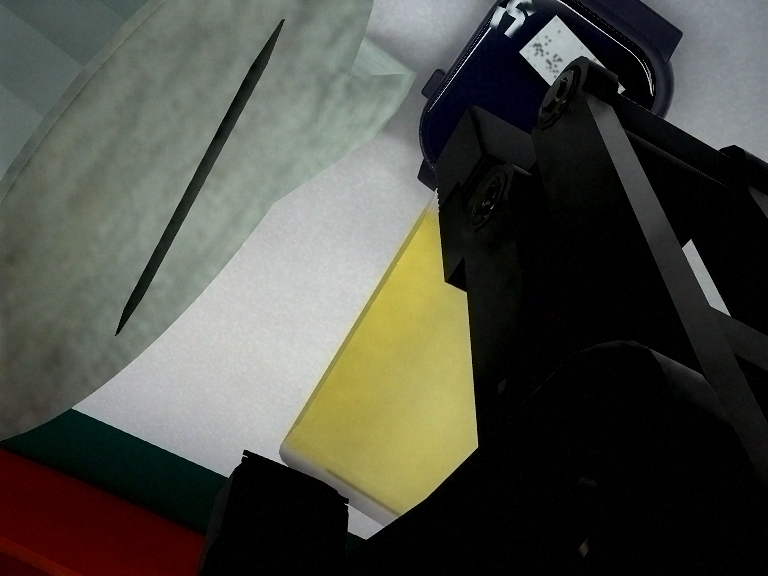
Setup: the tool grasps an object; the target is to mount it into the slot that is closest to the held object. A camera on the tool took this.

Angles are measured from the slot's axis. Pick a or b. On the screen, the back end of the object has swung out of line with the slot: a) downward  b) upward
b
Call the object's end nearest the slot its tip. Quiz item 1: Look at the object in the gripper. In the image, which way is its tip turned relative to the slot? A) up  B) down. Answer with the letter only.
B
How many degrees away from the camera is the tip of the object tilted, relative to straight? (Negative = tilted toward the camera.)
-3°
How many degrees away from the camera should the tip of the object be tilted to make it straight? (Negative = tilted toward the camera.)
3°
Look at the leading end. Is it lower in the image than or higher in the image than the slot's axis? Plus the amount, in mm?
0 mm
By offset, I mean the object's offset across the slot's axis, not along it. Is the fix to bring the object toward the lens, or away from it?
Toward the lens, 2 mm.
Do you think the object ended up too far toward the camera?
No
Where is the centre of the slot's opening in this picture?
[191, 193]
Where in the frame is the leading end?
[355, 321]
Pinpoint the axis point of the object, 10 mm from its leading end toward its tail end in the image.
[419, 361]
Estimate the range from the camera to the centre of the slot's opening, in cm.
11.9 cm
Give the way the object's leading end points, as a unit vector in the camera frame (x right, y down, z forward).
[-0.85, -0.53, 0.02]
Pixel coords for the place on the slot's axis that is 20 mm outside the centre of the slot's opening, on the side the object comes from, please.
[308, 283]
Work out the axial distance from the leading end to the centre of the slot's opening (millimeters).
28
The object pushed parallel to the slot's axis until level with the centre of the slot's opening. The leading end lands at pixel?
[193, 197]
